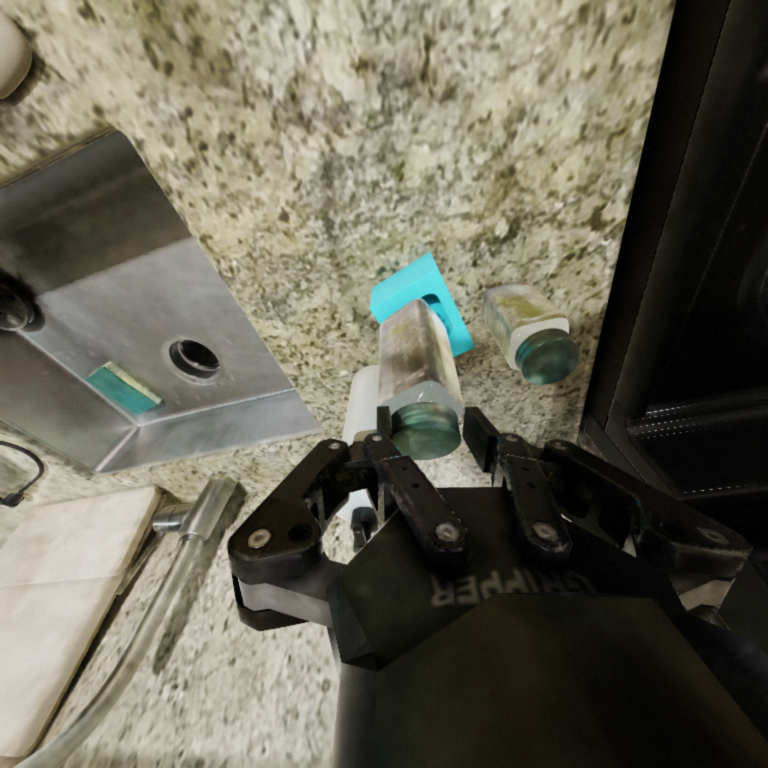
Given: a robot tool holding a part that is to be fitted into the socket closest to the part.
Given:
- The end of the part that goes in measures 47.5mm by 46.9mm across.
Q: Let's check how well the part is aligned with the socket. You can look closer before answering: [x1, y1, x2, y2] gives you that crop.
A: [250, 240, 520, 510]
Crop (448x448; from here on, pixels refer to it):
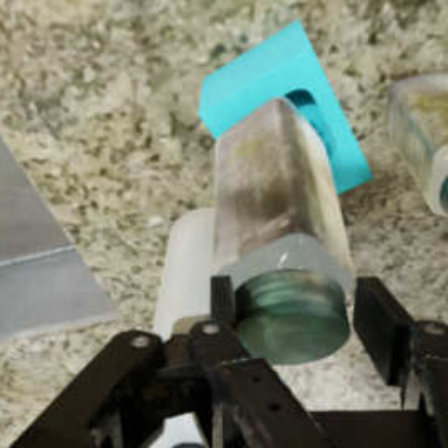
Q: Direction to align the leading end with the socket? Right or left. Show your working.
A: Leading end at [270, 143], socket at [285, 140]
Gap along the axis ≈ 16.6 mm
Pushed straight in, it lands at [268, 129]
Its miss has a component of 15.3 px left
Scale that way ≈ 1.79 px/mm
Offset = 15.3 / 1.79 = 8.5 mm
=> right
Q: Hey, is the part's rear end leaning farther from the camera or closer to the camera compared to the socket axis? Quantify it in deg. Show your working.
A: If it were straight, the part would be seen about 28° from end-on
It's seen about 37° from end-on
Its rear end leans 37 - 28 = 9° farther from the camera, so its leading end points closer to the camera
=> farther, 9°
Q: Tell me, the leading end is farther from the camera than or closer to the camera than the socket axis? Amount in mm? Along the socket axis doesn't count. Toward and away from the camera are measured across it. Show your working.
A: Leading end at [270, 143], socket at [285, 140]
Gap along the axis ≈ 16.6 mm
Pushed straight in, it lands at [268, 129]
Its miss has a component of 14.0 px closer to the camera
Scale that way ≈ 1.61 px/mm
Offset = 14.0 / 1.61 = 8.7 mm
=> closer, 8.7 mm
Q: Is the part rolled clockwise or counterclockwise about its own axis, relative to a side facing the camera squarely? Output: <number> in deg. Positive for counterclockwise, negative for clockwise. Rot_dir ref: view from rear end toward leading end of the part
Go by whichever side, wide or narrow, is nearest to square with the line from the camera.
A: 28
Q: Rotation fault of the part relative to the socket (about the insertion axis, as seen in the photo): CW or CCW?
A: CCW
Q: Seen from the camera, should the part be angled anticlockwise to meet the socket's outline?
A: No
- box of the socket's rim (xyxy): [227, 82, 342, 189]
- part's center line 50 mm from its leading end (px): [279, 209]
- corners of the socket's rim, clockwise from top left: [227, 127], [306, 82], [342, 152], [268, 189]
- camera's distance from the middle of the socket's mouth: 26.4 cm
